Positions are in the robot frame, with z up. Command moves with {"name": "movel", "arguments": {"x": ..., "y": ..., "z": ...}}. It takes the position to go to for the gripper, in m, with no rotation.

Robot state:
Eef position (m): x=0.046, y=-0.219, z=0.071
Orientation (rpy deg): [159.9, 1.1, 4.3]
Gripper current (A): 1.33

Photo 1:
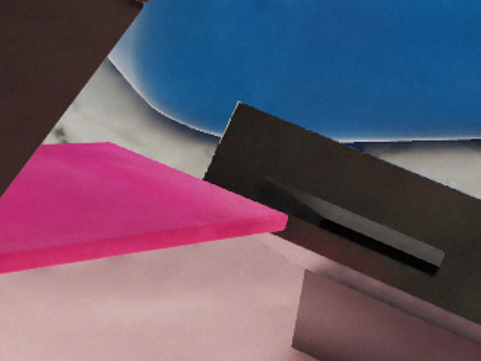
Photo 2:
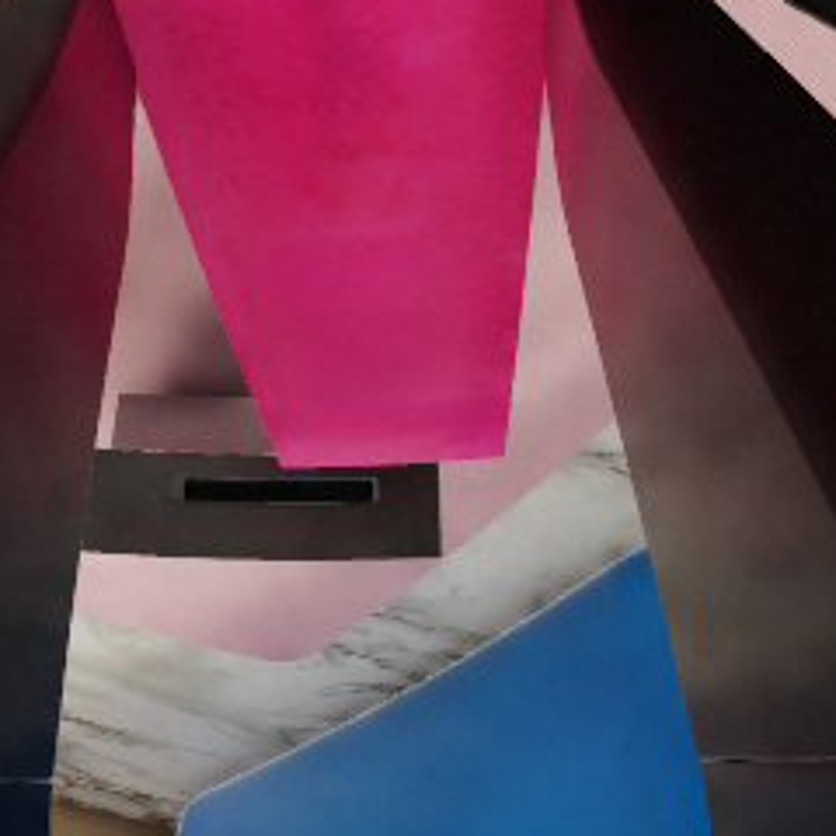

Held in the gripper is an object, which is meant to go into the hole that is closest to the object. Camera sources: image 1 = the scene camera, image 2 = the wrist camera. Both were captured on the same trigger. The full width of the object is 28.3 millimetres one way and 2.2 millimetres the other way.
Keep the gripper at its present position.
{"name": "movel", "arguments": {"x": 0.046, "y": -0.219, "z": 0.071}}

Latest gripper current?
1.33 A
